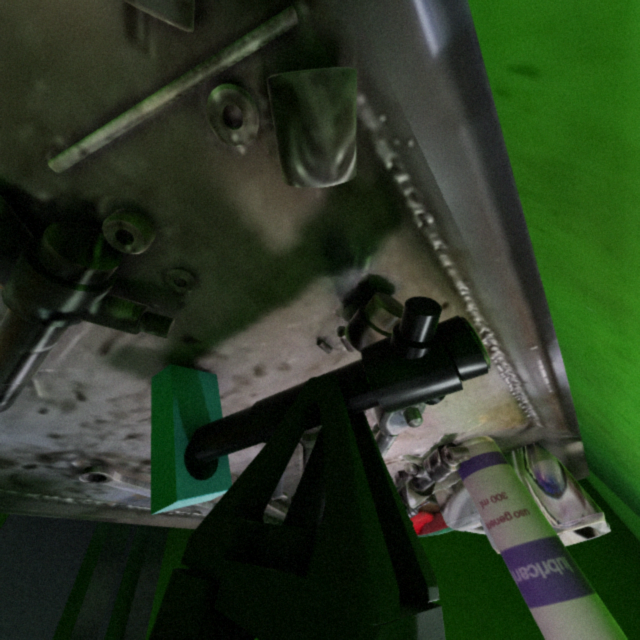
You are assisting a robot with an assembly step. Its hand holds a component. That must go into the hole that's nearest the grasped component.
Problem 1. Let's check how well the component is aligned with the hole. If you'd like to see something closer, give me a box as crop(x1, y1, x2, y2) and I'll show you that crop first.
crop(160, 380, 340, 560)
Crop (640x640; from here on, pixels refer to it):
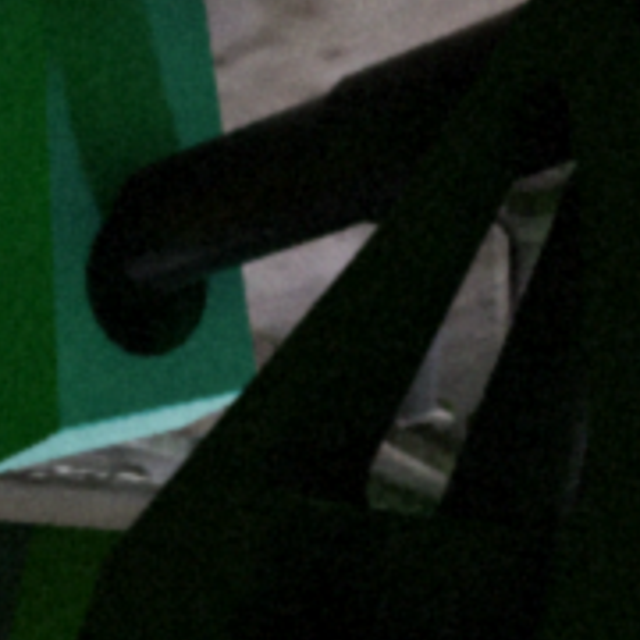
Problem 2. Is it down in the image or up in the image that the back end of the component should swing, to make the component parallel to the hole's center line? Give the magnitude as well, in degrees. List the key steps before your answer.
Leading end at (159, 225)
50 mm back along its center line: (390, 139)
If it were straight, that would be at (377, 100)
The difference has a component of 40.1 px down in the image
At about 6.48 px/mm, that's 40.1 / 6.48 = 6.2 mm
Its back end leans asin(6.2 / 50) = 7° that way, so its leading end points up in the image
So: Up, 7°
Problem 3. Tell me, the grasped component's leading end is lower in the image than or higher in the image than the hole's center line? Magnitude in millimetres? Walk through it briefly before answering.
Leading end at (159, 225), hole at (150, 277)
Gap along the axis ≈ 2.0 mm
Pushed straight in, it lands at (151, 230)
Its miss has a component of 40.6 px up in the image
Scale that way ≈ 6.02 px/mm
Offset = 40.6 / 6.02 = 6.7 mm
So: Higher, 6.7 mm
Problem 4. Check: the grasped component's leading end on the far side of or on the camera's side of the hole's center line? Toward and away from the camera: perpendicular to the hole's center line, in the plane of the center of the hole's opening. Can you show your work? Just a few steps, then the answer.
Leading end at (159, 225), hole at (150, 277)
Gap along the axis ≈ 2.0 mm
Pushed straight in, it lands at (151, 230)
Its miss has a component of 19.2 px away from the camera
Scale that way ≈ 5.02 px/mm
Offset = 19.2 / 5.02 = 3.8 mm
So: Far side
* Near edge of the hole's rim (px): (91, 312)
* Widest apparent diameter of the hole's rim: 154 px
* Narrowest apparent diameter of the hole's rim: 122 px
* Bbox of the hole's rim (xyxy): [85, 204, 208, 357]
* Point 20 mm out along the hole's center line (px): (235, 229)
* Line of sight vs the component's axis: 43°
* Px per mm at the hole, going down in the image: 6.1
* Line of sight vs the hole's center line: 42°
